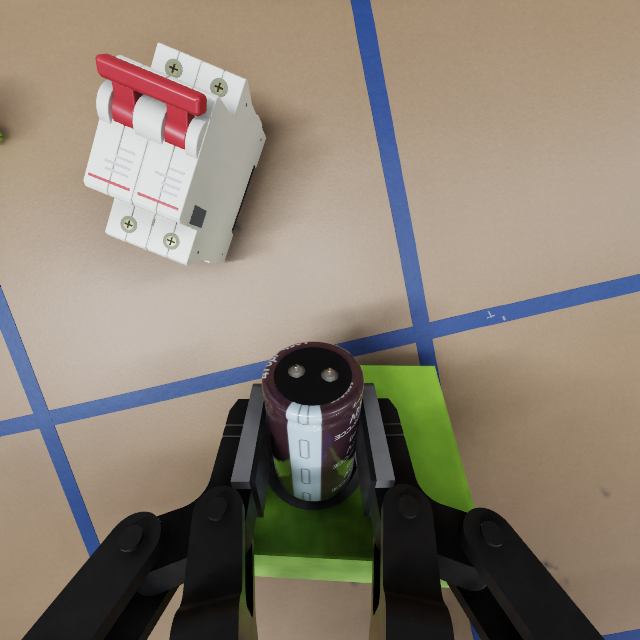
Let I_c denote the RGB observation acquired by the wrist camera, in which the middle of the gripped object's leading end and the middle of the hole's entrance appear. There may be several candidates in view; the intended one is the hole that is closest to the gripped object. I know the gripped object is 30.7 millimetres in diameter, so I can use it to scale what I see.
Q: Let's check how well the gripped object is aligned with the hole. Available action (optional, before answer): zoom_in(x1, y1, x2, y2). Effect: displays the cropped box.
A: zoom_in(170, 310, 460, 600)
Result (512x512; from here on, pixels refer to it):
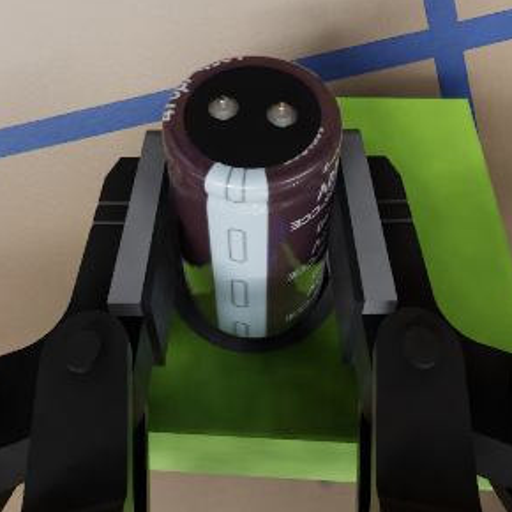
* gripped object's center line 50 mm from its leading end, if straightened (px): (235, 132)
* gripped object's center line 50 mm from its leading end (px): (252, 112)
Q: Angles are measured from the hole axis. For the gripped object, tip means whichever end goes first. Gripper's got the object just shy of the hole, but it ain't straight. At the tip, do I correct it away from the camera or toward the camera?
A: Away
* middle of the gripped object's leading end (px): (254, 267)
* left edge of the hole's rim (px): (178, 262)
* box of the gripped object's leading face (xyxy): [185, 207, 322, 340]
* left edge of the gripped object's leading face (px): (185, 276)
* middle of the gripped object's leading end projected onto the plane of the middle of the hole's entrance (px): (254, 270)
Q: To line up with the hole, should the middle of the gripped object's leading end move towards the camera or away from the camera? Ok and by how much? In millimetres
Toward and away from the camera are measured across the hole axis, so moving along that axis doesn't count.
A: away, 5 mm
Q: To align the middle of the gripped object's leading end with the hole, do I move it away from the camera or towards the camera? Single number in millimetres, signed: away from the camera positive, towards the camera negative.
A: 5
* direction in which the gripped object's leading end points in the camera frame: [-0.01, 0.80, 0.60]
